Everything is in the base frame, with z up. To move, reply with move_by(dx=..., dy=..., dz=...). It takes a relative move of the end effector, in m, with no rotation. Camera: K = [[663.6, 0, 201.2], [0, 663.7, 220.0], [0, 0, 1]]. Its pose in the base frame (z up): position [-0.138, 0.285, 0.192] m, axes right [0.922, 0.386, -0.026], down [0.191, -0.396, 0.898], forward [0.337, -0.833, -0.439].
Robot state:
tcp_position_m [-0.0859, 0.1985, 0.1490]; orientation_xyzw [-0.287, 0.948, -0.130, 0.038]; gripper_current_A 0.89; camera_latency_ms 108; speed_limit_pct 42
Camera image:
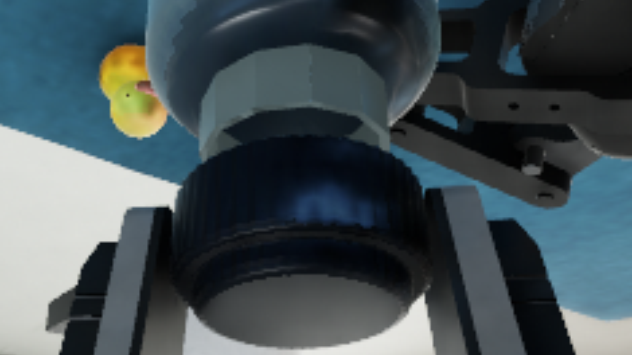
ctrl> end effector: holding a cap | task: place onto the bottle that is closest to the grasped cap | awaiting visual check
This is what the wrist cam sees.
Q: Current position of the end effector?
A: [-0.0859, 0.1985, 0.1490]
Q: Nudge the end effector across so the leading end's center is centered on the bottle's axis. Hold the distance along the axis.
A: move_by(dx=0.0033, dy=-0.0055, dz=0.0000)
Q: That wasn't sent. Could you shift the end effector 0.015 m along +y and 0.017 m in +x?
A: move_by(dx=0.0170, dy=0.0150, dz=0.0000)
